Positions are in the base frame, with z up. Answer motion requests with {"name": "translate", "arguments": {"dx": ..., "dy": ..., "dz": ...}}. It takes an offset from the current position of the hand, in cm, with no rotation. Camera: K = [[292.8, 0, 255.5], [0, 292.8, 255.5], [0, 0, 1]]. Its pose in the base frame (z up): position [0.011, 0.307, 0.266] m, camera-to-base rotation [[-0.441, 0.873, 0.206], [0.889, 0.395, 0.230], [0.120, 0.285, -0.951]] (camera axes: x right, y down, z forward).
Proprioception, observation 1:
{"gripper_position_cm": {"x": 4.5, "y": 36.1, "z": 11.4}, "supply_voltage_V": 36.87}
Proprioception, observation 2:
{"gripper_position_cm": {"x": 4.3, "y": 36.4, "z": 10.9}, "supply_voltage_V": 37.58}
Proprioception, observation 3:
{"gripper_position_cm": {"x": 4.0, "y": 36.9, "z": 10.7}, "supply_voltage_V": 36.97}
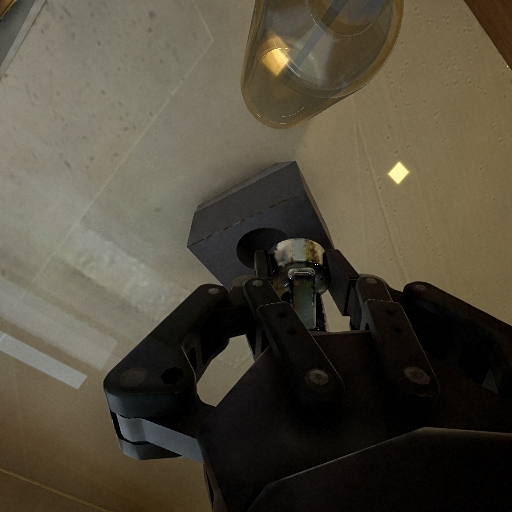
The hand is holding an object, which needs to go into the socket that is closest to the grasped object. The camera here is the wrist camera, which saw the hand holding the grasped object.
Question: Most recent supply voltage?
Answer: 36.97 V
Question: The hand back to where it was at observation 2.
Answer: {"name": "translate", "arguments": {"dx": 0.3, "dy": -0.5, "dz": 0.2}}
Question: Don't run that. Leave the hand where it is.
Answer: {"name": "translate", "arguments": {"dx": 0.0, "dy": 0.0, "dz": 0.0}}
